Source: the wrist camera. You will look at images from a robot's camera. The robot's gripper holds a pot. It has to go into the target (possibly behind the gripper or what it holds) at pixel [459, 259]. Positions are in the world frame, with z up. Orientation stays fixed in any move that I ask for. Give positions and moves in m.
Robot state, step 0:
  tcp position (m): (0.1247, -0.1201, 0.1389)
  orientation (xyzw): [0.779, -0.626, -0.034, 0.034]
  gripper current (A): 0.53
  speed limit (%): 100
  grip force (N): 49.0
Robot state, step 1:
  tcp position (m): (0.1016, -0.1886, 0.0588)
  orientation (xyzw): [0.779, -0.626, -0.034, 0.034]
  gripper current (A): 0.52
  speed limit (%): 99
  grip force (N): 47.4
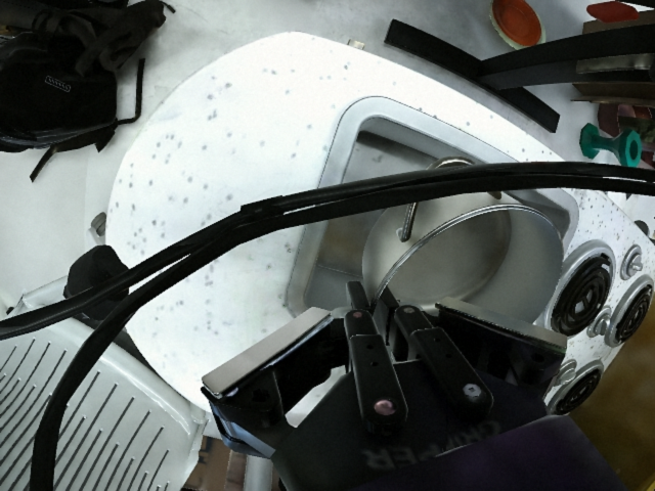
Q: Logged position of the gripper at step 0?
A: (0.1247, -0.1201, 0.1389)
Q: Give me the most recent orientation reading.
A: [0.779, -0.626, -0.034, 0.034]
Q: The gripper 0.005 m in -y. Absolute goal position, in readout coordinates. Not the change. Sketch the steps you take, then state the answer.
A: Now at (0.1016, -0.1886, 0.0588)
Move by (0.0000, -0.0050, 0.0000)
x: 0.1016 + 0.0000 = 0.1016
y: -0.1886 - 0.0050 = -0.1936
z: 0.0588 + 0.0000 = 0.0588
Final answer: (0.1016, -0.1936, 0.0588)
